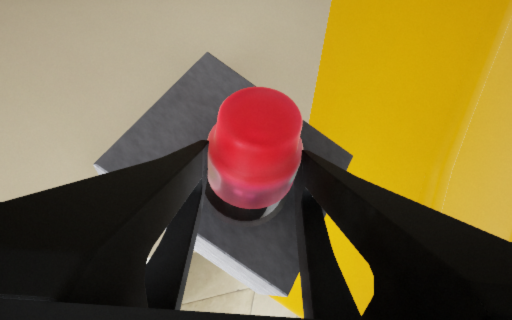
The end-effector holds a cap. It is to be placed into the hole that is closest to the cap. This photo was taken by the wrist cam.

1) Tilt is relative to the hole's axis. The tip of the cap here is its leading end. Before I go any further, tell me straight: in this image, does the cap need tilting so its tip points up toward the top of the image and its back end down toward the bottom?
Yes
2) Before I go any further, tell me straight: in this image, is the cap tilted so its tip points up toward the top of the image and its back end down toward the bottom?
No
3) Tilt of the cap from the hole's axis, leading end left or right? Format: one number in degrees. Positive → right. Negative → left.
10.2
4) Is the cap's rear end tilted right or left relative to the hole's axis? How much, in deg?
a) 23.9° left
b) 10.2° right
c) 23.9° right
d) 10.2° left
d
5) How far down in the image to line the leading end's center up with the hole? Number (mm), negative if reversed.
0.6
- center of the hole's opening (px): (245, 177)
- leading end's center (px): (250, 169)
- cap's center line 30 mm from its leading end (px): (260, 112)
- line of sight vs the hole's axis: 24.3°
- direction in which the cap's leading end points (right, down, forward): [-0.11, 0.62, 0.77]
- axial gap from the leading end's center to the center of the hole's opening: 7.4 mm
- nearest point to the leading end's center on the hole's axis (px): (250, 171)
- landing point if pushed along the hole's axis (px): (245, 175)
